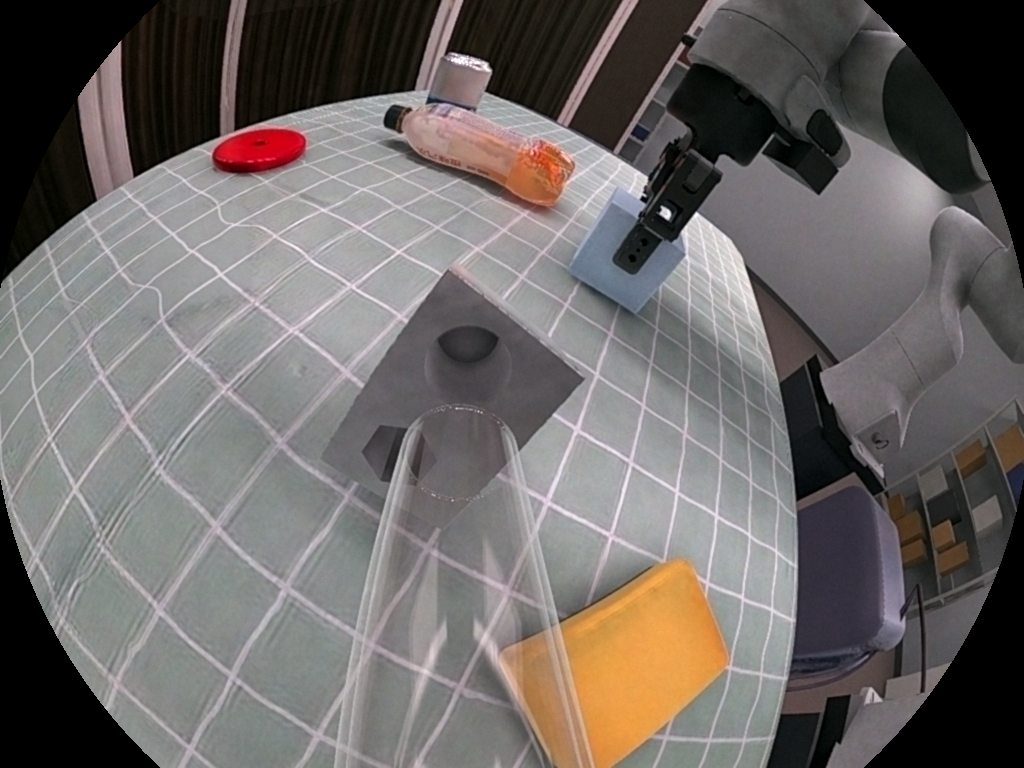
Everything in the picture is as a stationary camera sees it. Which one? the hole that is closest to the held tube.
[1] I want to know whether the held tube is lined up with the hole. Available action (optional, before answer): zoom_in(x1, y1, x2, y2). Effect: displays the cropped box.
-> zoom_in(220, 180, 740, 700)
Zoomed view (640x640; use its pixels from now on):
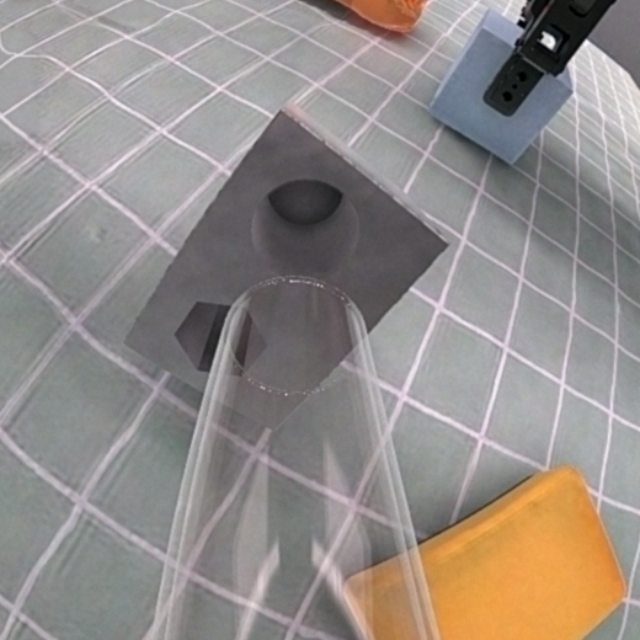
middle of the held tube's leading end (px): (294, 340)
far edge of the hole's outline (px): (304, 281)
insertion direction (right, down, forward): [-0.12, -0.36, 0.92]
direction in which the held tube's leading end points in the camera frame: [-0.11, -0.37, 0.92]
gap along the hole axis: 28 mm
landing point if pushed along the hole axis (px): (296, 260)
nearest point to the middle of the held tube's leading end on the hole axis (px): (306, 302)
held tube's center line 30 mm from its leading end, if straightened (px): (295, 527)

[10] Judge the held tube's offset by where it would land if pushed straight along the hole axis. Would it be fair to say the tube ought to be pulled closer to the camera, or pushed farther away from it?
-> pulled

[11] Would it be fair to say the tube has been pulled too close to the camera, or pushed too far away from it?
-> pushed

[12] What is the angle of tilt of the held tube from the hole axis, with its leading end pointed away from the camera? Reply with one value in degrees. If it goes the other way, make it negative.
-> -1

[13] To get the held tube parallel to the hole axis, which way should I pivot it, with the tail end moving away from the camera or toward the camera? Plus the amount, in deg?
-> toward, 1°
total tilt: 1°
